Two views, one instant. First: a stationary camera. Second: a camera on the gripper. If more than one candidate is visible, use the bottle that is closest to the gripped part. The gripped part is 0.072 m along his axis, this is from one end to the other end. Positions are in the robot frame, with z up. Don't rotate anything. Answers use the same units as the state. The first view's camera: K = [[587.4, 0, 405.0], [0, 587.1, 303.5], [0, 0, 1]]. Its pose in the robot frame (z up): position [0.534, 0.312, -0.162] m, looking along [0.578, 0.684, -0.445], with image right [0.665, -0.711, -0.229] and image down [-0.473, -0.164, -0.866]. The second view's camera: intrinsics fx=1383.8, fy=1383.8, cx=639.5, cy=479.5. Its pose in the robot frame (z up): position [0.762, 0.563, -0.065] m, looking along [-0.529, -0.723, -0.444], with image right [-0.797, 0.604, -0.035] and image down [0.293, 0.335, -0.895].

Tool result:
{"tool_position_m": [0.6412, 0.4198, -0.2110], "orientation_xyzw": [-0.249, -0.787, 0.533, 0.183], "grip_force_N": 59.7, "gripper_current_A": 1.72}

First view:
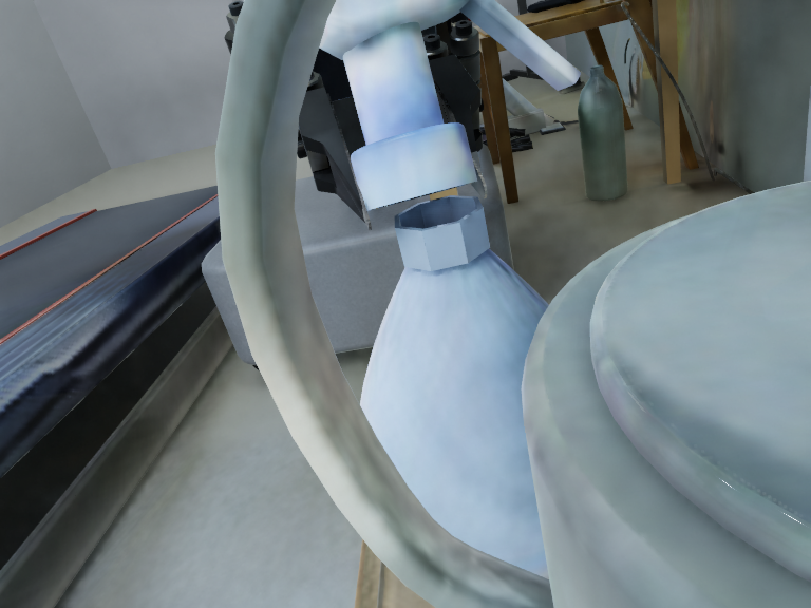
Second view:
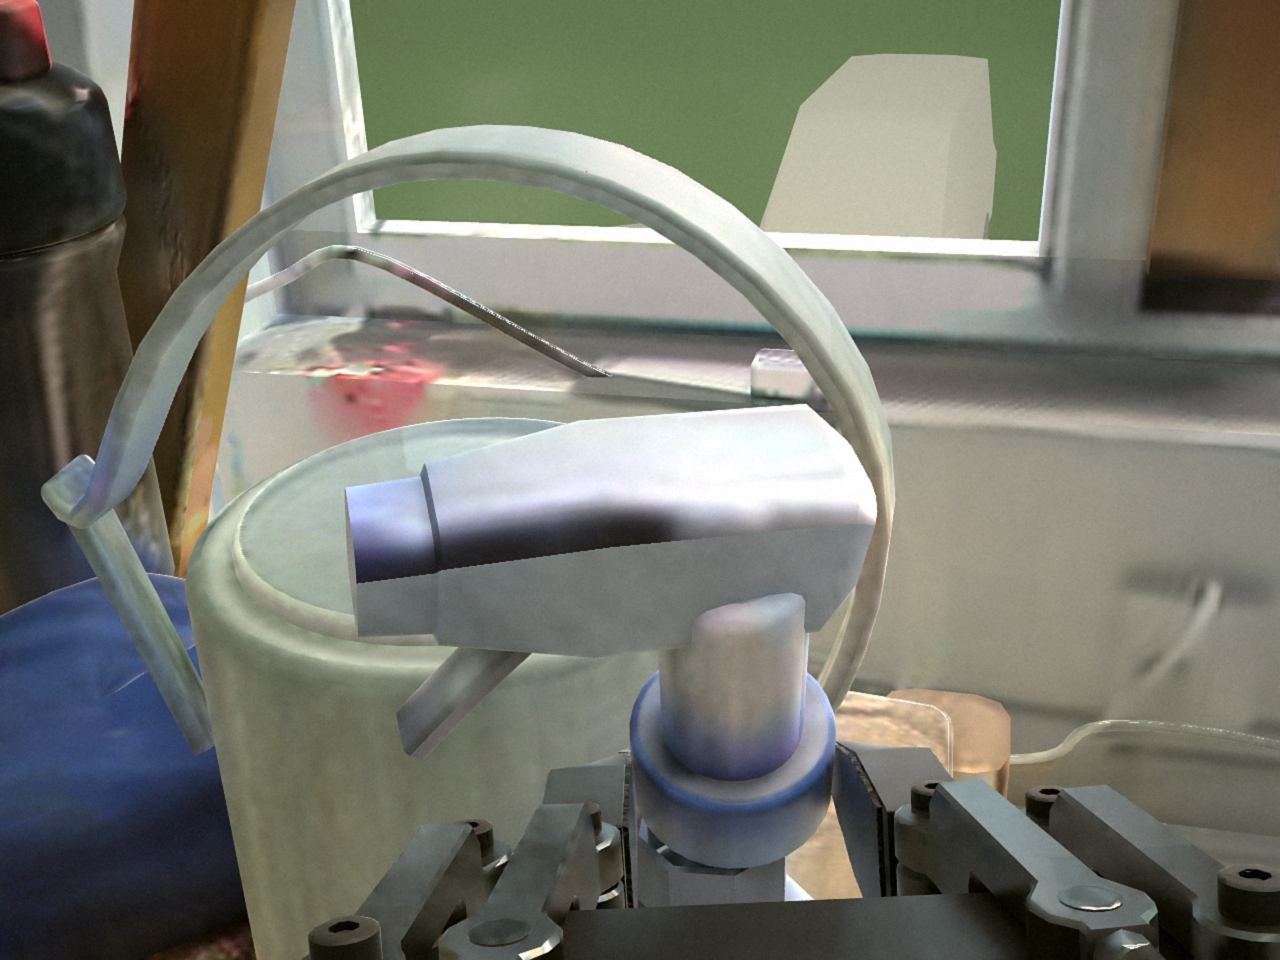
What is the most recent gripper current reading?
1.72 A
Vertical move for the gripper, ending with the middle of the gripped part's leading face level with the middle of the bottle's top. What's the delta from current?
[0.0000, 0.0000, -0.0064]
